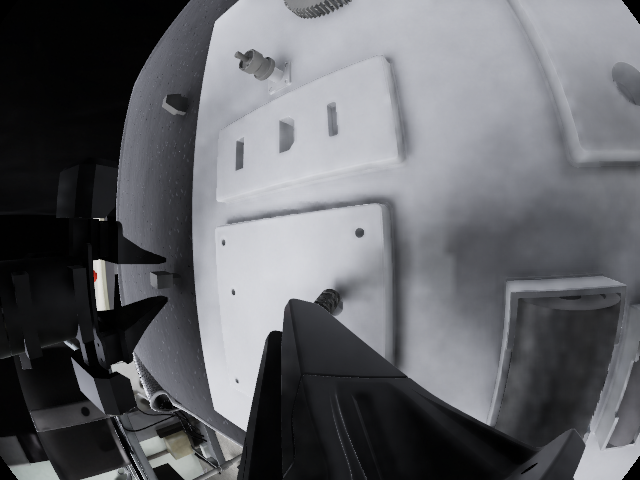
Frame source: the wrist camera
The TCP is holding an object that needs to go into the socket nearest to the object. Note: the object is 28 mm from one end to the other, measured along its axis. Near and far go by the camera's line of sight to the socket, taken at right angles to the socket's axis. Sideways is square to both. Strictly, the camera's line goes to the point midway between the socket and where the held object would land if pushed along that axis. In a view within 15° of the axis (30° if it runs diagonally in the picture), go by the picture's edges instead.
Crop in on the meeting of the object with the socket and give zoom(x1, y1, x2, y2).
zoom(270, 240, 370, 340)
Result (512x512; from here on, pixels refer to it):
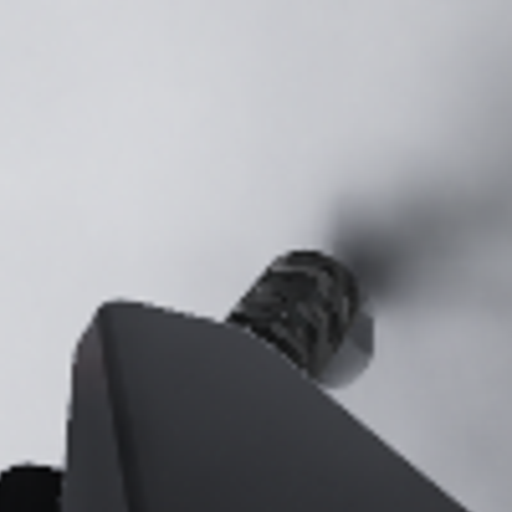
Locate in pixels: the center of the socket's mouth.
(325, 333)
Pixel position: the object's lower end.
(311, 295)
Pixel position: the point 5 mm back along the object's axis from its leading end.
(290, 323)
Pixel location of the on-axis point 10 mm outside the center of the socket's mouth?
(252, 360)
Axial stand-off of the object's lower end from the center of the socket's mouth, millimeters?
3.2 mm
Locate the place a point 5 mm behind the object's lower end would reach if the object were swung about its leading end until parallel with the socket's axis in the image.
(274, 307)
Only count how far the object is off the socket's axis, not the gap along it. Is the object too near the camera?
Yes
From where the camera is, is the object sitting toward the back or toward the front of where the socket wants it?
front
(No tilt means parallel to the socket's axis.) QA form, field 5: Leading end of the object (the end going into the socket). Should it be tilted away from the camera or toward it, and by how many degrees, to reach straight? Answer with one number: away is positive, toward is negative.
-9°
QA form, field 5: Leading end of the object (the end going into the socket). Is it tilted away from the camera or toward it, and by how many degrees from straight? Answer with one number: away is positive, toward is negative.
9°
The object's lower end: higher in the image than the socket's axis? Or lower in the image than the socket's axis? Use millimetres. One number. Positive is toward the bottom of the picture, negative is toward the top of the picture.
-3.3
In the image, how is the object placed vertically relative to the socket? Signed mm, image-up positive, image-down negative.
+3.3 mm
